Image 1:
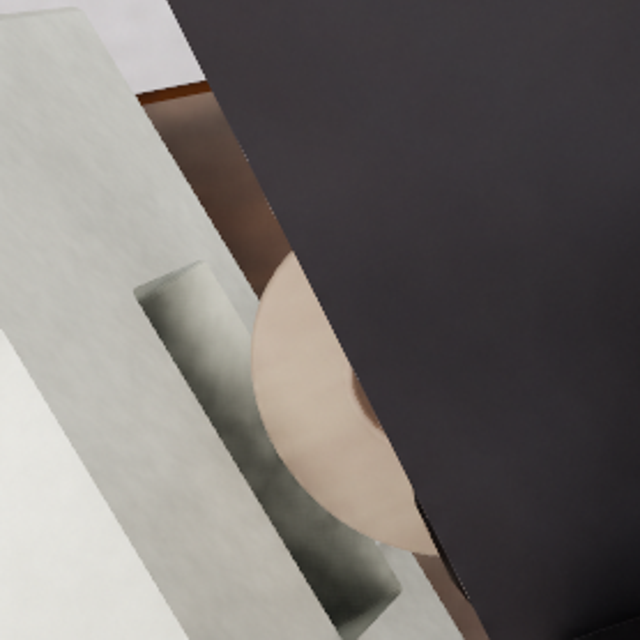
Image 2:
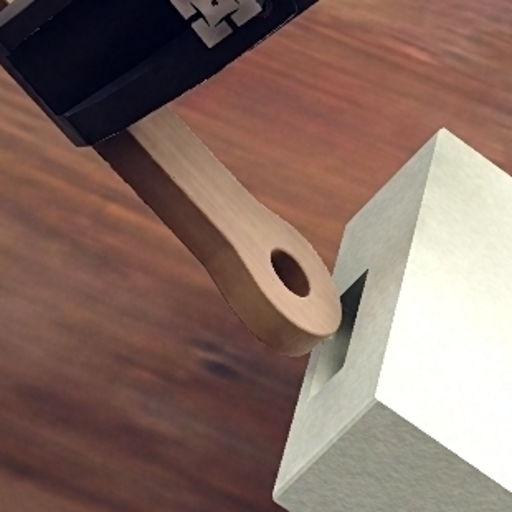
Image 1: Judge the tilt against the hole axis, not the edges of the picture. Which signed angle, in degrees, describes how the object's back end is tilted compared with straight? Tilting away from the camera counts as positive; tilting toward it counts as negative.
-9.3°
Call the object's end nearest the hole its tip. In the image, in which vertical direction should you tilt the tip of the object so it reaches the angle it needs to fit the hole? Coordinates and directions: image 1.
Down
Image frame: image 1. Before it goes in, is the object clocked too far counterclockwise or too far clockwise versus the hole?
counterclockwise
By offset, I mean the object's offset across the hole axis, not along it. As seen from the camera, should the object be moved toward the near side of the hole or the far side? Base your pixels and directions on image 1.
near
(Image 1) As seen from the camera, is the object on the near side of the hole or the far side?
far
